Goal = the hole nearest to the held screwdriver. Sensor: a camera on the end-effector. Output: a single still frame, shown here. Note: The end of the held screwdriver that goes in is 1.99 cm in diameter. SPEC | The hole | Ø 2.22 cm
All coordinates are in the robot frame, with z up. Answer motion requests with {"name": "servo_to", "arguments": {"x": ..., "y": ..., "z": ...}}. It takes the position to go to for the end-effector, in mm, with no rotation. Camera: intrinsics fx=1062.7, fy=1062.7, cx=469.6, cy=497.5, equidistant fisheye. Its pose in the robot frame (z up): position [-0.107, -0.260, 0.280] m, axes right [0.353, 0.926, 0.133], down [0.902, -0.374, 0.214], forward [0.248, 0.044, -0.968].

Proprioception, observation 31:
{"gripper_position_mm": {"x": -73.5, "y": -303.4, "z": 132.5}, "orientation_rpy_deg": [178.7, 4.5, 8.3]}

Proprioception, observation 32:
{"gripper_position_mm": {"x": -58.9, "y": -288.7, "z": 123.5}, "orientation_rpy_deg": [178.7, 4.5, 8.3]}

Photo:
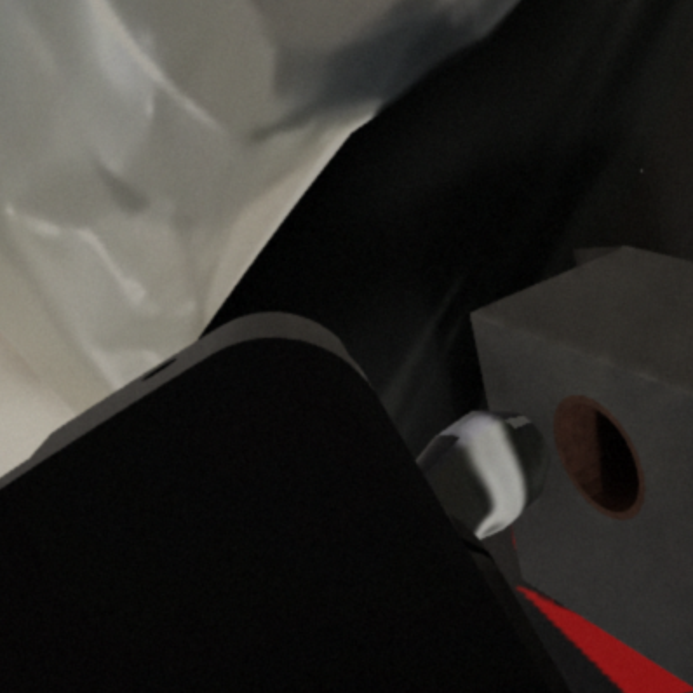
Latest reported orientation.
[178.7, 4.5, 8.3]
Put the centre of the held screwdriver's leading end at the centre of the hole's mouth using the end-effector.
{"name": "servo_to", "arguments": {"x": -50.3, "y": -276.0, "z": 121.5}}
